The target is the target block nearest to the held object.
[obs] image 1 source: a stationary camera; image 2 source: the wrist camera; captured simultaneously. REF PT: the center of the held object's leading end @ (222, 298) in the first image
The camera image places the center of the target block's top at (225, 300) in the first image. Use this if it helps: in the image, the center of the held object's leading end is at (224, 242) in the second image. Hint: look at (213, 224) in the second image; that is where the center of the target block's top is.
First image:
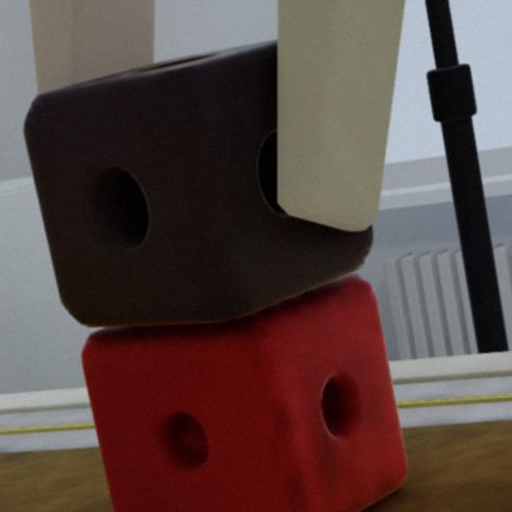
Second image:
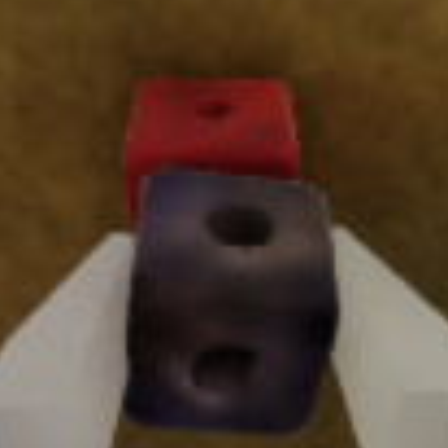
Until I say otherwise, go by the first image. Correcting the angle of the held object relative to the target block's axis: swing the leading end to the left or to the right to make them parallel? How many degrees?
1.1° left
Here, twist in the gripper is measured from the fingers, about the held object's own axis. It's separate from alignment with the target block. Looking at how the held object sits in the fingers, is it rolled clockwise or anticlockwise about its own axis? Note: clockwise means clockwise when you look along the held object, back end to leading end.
Clockwise
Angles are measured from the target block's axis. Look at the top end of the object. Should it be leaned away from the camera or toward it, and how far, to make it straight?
Away from the camera, 1.9 degrees
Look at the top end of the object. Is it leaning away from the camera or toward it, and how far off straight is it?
Toward the camera, 1.9 degrees
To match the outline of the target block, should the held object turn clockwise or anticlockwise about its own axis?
Anticlockwise
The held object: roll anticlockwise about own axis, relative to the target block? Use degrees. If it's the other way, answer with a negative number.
-8.1
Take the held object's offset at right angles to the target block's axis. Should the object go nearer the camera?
No
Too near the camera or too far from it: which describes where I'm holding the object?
Too near the camera.
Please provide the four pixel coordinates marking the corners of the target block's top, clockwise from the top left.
(75, 332), (199, 287), (373, 269), (255, 316)
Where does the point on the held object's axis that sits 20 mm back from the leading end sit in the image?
(194, 162)
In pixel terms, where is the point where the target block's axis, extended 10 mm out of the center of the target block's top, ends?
(212, 234)
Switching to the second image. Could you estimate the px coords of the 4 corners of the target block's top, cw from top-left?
(125, 153), (296, 152), (290, 286), (137, 289)
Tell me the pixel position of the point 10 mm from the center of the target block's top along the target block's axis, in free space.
(213, 255)
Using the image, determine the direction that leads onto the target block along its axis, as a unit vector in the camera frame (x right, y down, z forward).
[-0.06, -0.55, 0.83]
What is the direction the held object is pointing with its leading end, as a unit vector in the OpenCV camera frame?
[-0.06, -0.58, 0.81]
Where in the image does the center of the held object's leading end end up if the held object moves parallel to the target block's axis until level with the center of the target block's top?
(224, 239)
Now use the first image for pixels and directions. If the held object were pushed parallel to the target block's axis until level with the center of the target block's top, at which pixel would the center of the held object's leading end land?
(223, 305)
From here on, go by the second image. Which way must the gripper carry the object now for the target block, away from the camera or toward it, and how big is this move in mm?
Toward the camera, 4 mm.
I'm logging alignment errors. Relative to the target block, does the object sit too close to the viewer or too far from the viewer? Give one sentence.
It sits too far from the viewer.
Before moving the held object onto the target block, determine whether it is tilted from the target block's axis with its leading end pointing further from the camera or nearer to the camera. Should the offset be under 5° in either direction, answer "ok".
ok
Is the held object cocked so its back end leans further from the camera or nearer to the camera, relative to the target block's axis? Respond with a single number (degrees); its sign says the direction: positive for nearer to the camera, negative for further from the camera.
-2.2
